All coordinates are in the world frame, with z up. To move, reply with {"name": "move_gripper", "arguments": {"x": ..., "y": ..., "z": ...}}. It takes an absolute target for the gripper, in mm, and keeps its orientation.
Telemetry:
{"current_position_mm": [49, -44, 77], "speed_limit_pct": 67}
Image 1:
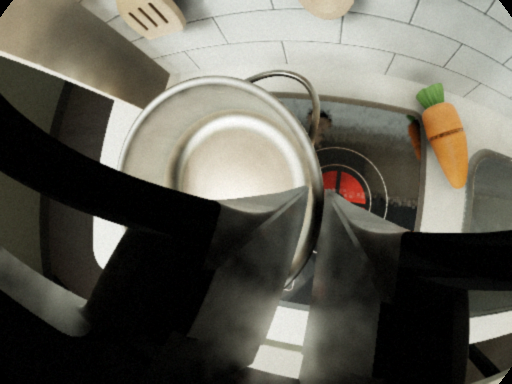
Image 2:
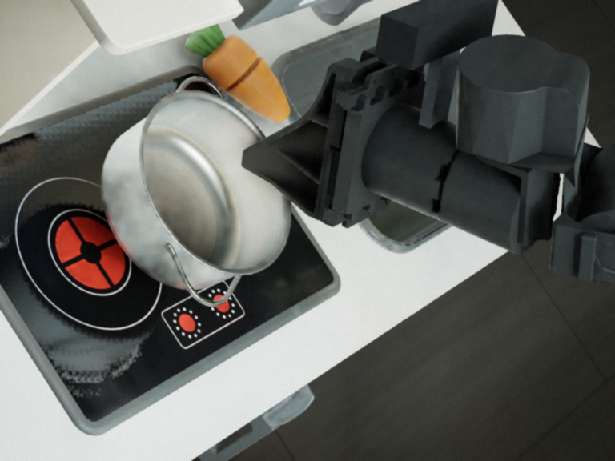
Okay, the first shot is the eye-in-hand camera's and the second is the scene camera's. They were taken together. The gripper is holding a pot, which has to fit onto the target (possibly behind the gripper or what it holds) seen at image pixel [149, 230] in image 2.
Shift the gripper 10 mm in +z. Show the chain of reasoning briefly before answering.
Now at [49, -44, 77]
Move by [0, 0, 10]
x: 49 + 0 = 49
y: -44 + 0 = -44
z: 77 + 10 = 87
Answer: {"name": "move_gripper", "arguments": {"x": 49, "y": -44, "z": 87}}
